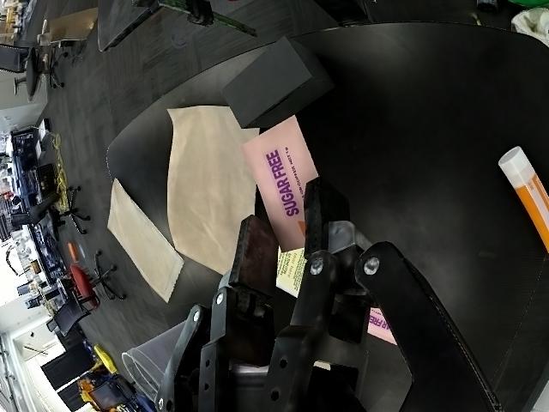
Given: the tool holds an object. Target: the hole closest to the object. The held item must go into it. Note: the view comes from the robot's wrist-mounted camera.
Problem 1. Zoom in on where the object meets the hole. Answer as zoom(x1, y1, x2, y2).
zoom(150, 30, 390, 270)
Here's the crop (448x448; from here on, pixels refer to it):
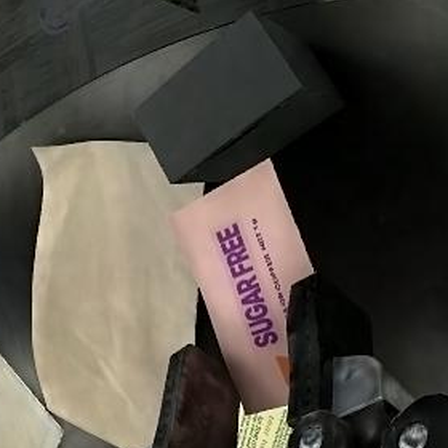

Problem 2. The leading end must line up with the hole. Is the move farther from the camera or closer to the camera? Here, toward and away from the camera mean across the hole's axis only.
Farther

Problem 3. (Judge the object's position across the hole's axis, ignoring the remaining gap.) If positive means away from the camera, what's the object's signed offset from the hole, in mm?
-25.4 mm

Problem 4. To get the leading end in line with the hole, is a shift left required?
No

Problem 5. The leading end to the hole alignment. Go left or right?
Right

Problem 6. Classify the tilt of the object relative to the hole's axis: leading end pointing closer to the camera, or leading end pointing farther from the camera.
Farther

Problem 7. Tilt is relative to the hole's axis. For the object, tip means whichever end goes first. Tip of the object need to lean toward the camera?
Yes

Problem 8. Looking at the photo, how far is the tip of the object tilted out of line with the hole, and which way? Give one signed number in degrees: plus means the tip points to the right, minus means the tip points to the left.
7°

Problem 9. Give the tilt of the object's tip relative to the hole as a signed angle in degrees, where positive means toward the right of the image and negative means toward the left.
+7°
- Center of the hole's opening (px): (238, 139)
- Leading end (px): (216, 187)
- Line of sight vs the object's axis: 74°
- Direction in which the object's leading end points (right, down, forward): [-0.35, -0.94, 0.02]
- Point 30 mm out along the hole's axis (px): (284, 219)
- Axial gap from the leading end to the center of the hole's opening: 17.1 mm
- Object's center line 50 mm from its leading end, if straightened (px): (306, 354)
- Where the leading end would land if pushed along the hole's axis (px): (187, 135)
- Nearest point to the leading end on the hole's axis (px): (264, 184)
